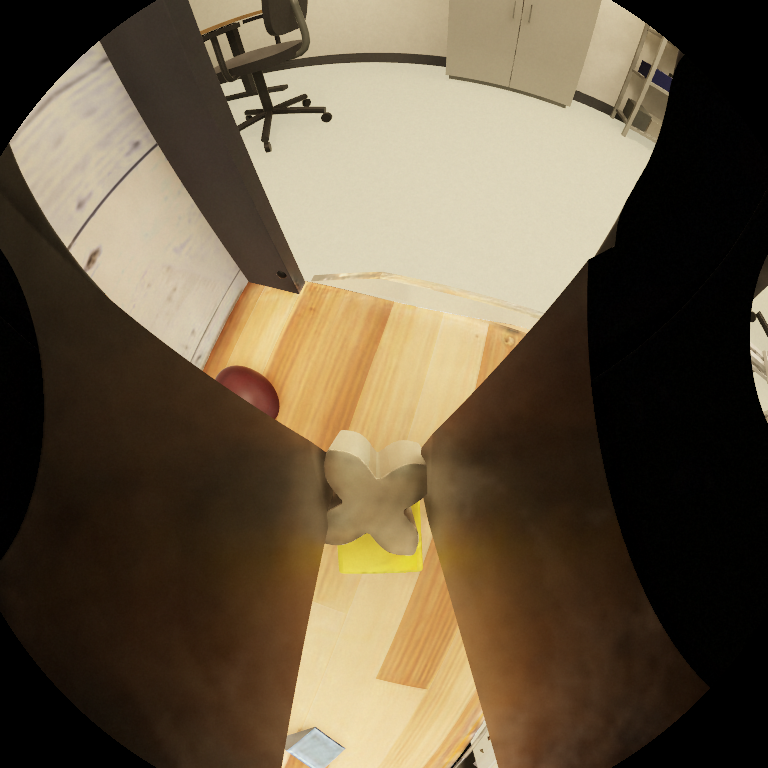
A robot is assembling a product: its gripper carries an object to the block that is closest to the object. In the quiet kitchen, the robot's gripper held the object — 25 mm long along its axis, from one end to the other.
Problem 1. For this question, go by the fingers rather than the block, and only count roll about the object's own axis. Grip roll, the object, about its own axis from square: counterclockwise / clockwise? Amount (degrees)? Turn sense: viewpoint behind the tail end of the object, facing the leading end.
13 degrees clockwise

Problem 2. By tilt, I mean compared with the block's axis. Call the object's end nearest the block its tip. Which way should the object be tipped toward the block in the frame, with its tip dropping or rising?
dropping

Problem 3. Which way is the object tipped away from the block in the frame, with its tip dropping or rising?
rising

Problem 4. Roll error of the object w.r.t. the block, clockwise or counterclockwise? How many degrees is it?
13 degrees clockwise

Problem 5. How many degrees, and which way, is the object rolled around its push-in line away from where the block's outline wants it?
13° clockwise.

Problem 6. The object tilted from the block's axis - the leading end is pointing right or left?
Left

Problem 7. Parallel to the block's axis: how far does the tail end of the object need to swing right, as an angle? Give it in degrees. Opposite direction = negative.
-4

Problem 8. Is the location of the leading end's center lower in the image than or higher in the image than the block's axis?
Higher
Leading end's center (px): (373, 473)
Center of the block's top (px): (378, 533)
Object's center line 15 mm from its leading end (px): (373, 491)
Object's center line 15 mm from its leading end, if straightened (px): (368, 473)
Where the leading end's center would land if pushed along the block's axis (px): (375, 474)
